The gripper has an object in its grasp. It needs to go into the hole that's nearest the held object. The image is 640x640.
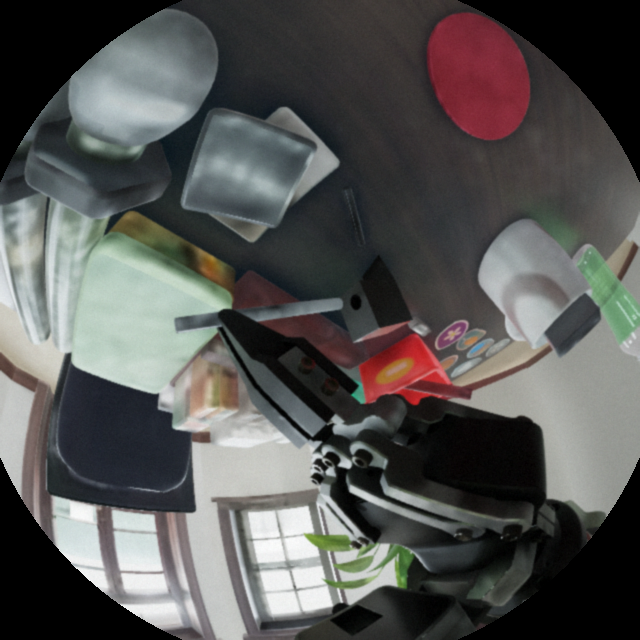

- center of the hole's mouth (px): (355, 302)
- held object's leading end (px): (339, 303)
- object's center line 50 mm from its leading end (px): (252, 314)
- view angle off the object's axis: 50 deg
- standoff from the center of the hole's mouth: 8.4 mm
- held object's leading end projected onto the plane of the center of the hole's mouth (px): (351, 302)
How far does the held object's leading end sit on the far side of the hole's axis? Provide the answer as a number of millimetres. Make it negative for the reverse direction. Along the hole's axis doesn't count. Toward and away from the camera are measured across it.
3.9
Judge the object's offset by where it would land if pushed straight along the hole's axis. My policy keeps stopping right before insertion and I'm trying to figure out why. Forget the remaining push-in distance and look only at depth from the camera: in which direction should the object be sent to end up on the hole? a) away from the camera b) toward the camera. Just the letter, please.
b
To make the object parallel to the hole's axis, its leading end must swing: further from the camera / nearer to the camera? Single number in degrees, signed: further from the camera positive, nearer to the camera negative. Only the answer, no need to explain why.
0
